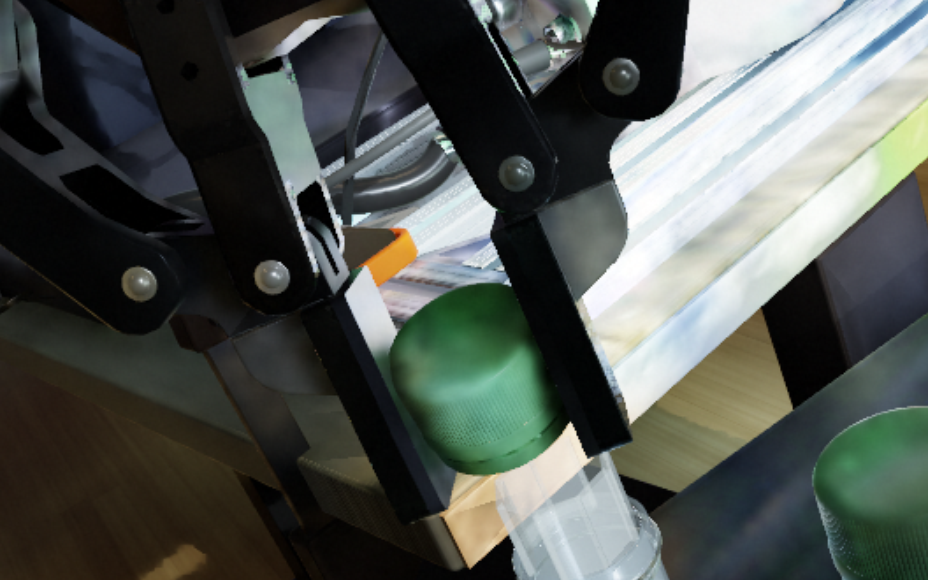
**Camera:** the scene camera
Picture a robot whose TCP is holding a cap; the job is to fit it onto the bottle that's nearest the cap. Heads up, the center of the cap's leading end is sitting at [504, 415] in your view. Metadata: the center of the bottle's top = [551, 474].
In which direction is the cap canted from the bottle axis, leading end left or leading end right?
right
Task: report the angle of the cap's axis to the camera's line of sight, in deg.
48 degrees
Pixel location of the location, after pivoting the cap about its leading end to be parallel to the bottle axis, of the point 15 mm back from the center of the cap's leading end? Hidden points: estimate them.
[470, 338]
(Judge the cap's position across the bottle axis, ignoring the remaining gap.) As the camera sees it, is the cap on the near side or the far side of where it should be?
the far side
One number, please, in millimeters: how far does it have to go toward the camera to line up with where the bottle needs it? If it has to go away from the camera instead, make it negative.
+5.7 mm
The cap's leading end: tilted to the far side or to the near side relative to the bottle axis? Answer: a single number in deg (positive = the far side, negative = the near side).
13
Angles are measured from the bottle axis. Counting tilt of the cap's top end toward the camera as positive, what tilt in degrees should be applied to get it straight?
-13°
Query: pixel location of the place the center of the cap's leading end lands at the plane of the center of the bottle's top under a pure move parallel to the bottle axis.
[526, 465]
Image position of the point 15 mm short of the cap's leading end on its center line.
[467, 352]
